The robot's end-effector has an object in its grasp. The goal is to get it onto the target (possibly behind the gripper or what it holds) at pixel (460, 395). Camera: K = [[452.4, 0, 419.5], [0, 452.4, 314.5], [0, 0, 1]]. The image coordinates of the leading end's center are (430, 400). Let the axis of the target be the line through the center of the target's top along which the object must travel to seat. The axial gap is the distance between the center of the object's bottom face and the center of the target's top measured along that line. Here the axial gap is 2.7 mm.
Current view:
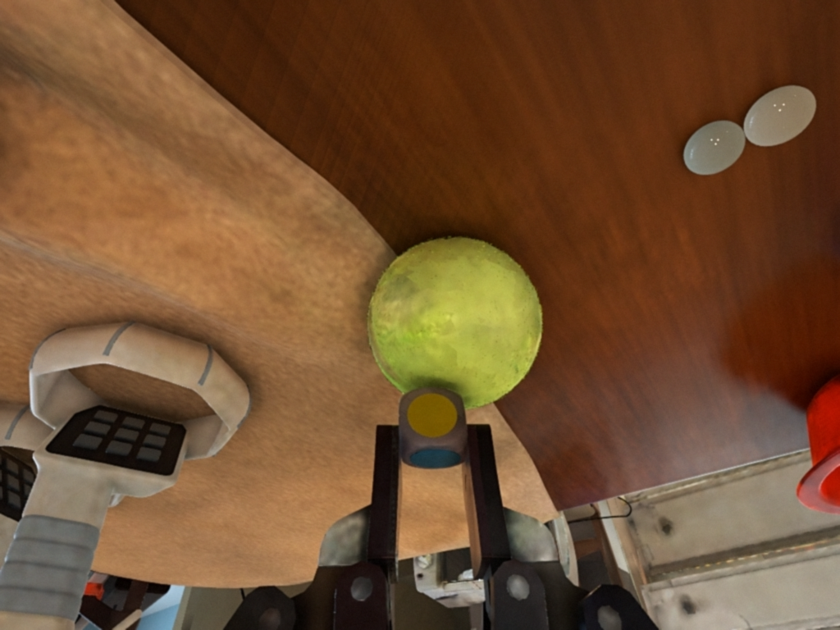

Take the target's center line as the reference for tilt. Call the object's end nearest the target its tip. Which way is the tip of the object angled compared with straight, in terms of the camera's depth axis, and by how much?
Toward the camera, 5°

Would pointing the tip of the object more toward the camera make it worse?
Yes

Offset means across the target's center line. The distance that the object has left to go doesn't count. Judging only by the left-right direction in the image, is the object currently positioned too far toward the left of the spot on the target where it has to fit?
Yes

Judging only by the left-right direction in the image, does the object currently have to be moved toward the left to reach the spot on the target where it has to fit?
No

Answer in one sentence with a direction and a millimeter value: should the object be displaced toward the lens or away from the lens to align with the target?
It should be displaced 2.0 mm away from the lens.

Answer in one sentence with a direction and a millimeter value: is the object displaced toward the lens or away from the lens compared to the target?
It is displaced 2.0 mm toward the lens.

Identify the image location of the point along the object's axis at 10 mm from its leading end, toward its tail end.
(431, 429)

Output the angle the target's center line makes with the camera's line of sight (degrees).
56 degrees

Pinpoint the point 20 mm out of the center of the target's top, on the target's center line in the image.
(466, 451)

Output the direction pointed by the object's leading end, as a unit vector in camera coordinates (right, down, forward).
[-0.02, -0.77, 0.63]

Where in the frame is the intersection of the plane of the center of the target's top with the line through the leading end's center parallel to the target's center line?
(430, 393)

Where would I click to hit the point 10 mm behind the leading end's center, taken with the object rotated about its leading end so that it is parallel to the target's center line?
(431, 428)
